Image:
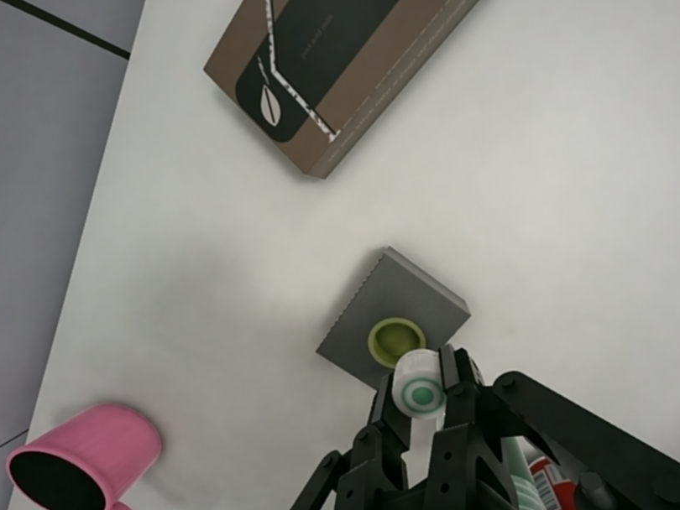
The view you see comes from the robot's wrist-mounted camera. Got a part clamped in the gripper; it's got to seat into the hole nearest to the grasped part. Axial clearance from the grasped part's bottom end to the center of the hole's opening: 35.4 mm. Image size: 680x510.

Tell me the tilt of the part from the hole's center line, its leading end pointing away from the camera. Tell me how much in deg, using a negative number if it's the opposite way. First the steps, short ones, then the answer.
If it were straight, the part would be seen about 35° from end-on
It's seen about 34° from end-on
Its back end leans 35 - 34 = 1° toward the camera, so its leading end points away from the camera
Answer: 1

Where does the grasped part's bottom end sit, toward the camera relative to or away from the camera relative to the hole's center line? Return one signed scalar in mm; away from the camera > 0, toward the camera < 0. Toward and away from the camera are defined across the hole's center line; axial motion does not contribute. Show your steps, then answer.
Leading end at (422, 372), hole at (396, 344)
Gap along the axis ≈ 35.4 mm
Pushed straight in, it lands at (422, 341)
Its miss has a component of 4.6 px toward the camera
Scale that way ≈ 1.31 px/mm
Offset = 4.6 / 1.31 = 3.5 mm
Answer: -3.5

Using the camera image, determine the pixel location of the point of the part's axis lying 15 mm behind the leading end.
(422, 390)

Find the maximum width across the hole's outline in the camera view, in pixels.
48 px

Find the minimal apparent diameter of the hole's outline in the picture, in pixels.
42 px

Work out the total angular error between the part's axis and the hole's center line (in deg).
1°
